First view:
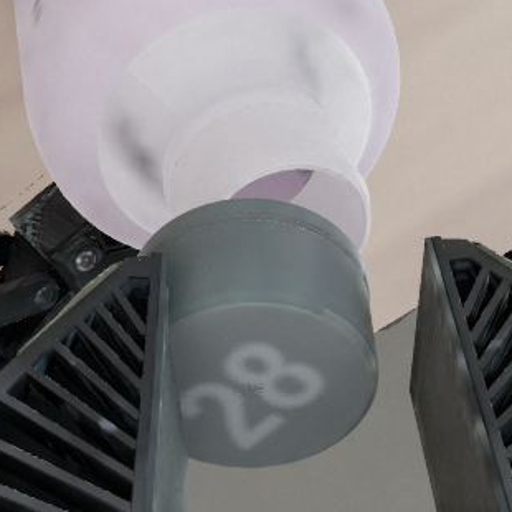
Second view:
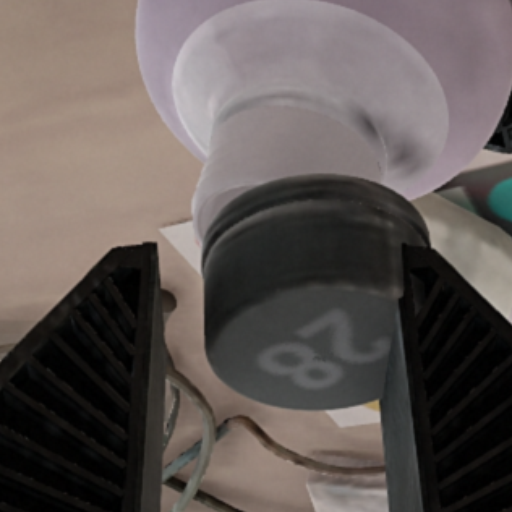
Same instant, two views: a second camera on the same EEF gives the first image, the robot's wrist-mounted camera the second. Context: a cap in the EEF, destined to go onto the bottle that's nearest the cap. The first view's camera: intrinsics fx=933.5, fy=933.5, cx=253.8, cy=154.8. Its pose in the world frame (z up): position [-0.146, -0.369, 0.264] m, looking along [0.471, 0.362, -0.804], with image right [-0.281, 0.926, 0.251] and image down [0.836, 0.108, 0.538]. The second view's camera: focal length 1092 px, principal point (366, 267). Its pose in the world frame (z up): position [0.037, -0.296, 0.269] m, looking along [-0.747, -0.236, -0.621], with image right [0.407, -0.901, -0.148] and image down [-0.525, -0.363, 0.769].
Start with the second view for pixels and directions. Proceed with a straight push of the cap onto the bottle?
No. Tilt the cap's rear end 13° to the left, pivoting on its leading end. Move the cap 6 mm to the left and 5 mm away from the viewer. Then slide it straight on.
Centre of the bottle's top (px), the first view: (285, 238)
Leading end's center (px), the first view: (248, 289)
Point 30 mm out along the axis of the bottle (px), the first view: (364, 411)
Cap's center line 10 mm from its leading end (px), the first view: (250, 346)
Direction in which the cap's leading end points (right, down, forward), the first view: [-0.03, -0.57, 0.82]
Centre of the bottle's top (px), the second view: (276, 238)
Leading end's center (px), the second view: (316, 248)
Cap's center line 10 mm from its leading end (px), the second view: (320, 308)
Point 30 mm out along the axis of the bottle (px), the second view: (228, 421)
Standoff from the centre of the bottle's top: 4 mm
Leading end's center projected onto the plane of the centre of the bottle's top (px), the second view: (321, 227)
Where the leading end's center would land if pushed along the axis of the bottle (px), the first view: (241, 270)
